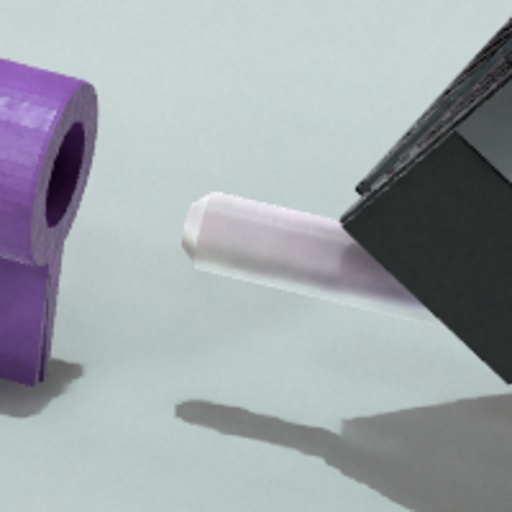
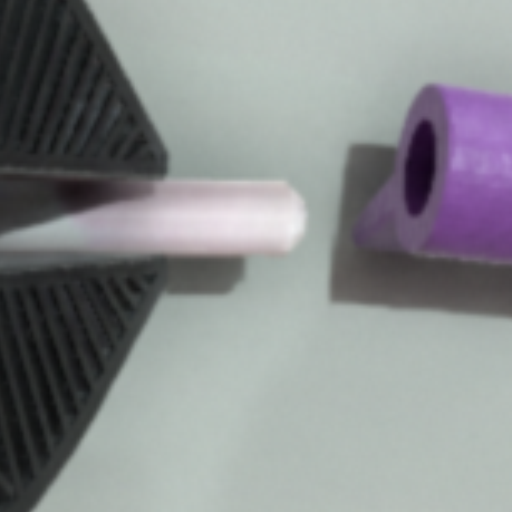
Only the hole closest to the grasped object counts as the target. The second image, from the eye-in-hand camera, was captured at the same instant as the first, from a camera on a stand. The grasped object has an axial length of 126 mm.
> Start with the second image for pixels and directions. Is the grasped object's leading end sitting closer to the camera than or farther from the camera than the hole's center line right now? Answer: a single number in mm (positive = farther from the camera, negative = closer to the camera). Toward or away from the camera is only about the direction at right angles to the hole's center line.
4
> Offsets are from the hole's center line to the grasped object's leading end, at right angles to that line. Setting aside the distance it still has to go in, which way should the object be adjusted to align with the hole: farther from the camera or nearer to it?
Nearer
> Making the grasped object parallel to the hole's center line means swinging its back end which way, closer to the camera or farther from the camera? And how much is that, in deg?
Farther, 1 deg
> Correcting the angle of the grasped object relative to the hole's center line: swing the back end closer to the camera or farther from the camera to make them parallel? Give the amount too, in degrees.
Farther, 1 deg
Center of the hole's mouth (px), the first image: [65, 174]
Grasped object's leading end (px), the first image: [187, 225]
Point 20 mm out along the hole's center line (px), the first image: [236, 221]
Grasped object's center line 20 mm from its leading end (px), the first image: [361, 267]
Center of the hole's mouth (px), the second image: [419, 168]
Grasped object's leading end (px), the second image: [300, 219]
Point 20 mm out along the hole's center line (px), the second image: [258, 147]
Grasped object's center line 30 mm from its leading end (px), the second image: [42, 216]
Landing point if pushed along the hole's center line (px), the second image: [402, 230]
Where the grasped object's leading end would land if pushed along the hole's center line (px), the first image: [79, 196]
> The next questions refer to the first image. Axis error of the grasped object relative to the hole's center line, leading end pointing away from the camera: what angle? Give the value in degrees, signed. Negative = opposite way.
-5
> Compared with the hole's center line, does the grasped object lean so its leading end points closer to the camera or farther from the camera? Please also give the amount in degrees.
Closer, 5 deg
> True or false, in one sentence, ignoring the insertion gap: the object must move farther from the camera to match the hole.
False, it must not move farther from the camera.
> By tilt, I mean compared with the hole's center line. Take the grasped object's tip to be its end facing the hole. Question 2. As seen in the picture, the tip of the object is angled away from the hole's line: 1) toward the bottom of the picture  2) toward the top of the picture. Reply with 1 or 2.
1
